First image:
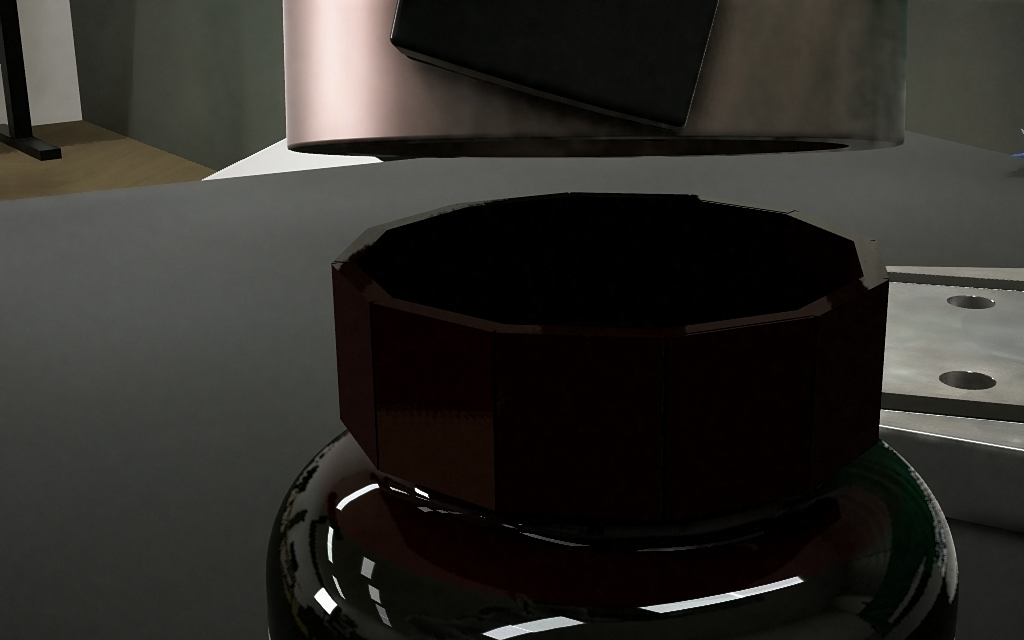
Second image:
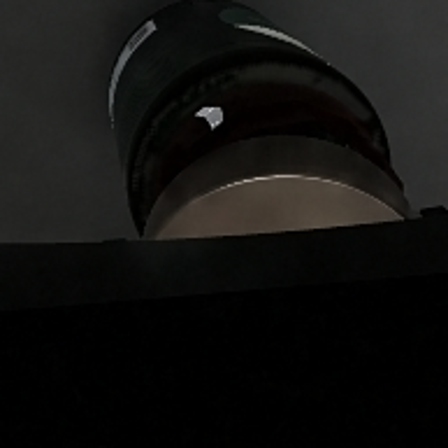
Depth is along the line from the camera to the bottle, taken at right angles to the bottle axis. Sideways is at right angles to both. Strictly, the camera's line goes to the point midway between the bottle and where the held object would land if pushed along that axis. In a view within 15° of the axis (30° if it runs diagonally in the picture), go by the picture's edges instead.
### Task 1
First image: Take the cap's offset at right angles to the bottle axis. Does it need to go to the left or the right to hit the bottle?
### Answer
right

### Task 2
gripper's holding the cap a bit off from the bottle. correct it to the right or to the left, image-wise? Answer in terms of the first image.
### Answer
to the right

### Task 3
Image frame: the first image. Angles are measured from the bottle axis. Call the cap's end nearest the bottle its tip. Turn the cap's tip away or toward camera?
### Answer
away

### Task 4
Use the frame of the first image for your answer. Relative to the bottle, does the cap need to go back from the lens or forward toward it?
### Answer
Forward toward the lens, 5.6 mm.
